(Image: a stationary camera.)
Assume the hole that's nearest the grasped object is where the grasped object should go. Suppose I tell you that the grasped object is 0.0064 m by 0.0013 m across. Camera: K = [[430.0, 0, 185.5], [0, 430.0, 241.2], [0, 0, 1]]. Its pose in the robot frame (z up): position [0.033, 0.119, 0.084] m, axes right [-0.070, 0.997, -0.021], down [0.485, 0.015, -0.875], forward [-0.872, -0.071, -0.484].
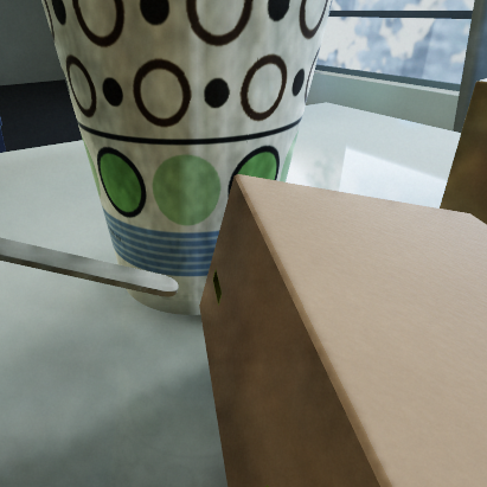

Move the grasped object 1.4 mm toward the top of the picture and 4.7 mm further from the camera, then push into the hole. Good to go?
No. That move goes the wrong way. Tilt the grasped object's tail end 6° toward the bottom of the picture, pivoting on its leading end. Turn it 5° clockwise, as seen from its tail end. Shift the grasped object 1.4 mm toward the top of the picture and 4.7 mm nearer to the camera. Then slide it straight in.
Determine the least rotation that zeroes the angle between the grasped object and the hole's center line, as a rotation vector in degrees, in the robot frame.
[4, 1, 4]
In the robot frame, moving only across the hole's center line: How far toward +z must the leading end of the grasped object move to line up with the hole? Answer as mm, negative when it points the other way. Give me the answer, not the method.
3.7
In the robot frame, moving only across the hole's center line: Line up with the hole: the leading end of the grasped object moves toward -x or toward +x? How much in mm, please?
3.0 mm +x
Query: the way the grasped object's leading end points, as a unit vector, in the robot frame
[-0.07, 0.96, -0.29]
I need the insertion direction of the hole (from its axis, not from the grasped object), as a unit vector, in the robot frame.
[-0.14, 0.97, -0.22]
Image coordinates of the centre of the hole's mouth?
[217, 286]
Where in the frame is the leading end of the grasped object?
[178, 288]
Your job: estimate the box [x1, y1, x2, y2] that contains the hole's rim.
[213, 269, 221, 304]
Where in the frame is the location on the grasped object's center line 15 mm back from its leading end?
[99, 271]
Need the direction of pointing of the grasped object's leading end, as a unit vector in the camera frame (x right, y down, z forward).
[0.96, 0.23, 0.13]
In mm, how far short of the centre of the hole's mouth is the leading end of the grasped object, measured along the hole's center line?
6.3 mm
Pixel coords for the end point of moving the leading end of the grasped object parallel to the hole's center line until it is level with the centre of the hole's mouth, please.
[210, 292]
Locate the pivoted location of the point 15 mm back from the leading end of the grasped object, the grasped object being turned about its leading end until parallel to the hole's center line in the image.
[98, 278]
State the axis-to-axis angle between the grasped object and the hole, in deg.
6
